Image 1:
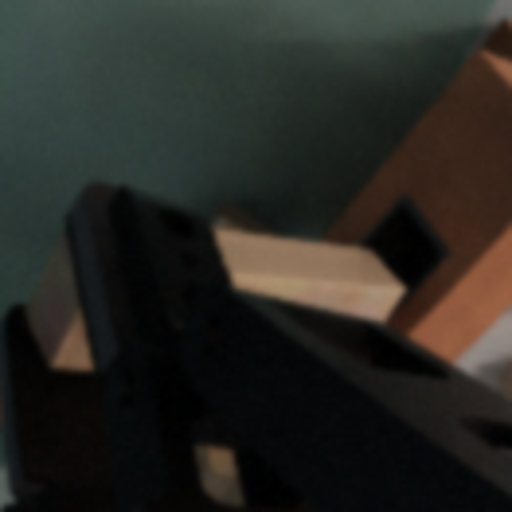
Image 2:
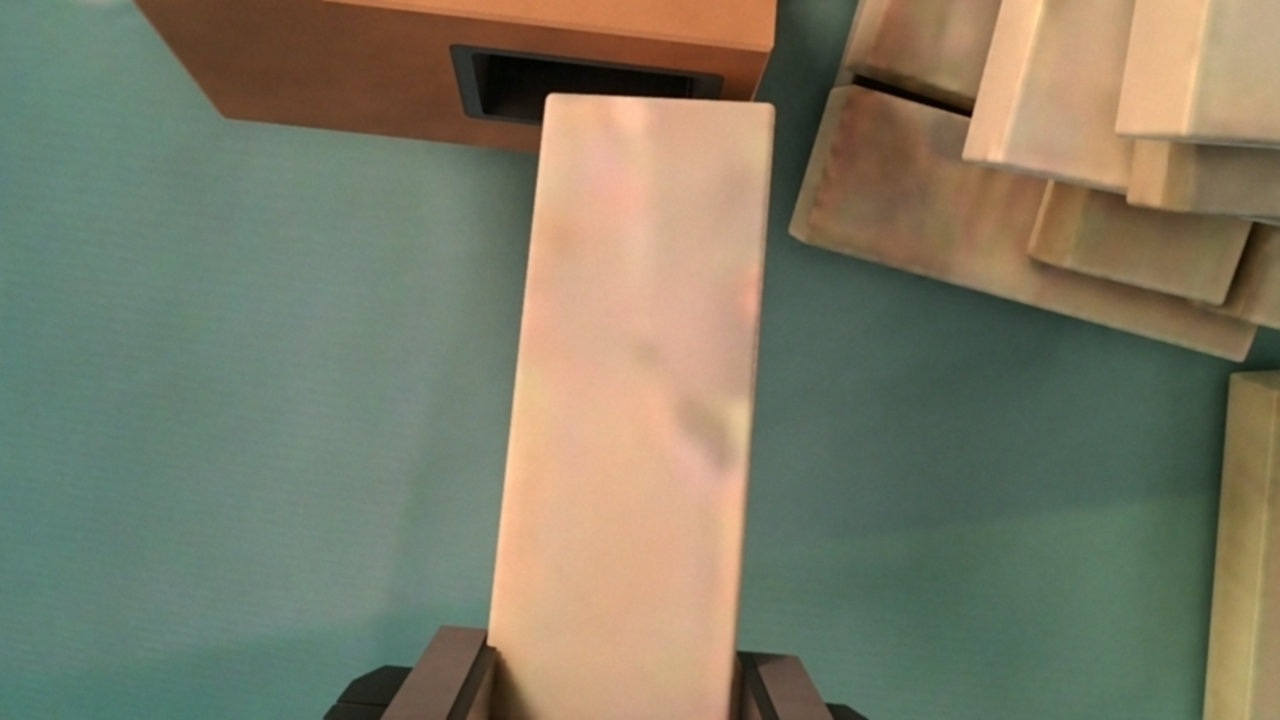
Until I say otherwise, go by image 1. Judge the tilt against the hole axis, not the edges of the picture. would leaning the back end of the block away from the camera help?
no

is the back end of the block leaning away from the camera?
yes

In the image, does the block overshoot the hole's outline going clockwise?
No.

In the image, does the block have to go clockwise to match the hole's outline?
Yes.

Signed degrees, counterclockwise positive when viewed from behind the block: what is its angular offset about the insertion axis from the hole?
+9

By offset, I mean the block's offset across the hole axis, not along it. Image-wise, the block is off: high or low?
Low

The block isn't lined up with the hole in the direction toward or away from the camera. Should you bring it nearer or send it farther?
Nearer

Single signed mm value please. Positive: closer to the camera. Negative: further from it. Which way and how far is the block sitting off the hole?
-3.8

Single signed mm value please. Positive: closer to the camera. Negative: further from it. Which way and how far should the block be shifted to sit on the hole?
3.8

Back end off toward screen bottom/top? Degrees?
Toward screen top, 2°

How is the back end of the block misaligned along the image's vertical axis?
Tilted up

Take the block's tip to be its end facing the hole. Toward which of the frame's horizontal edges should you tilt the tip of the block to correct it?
Toward the top edge
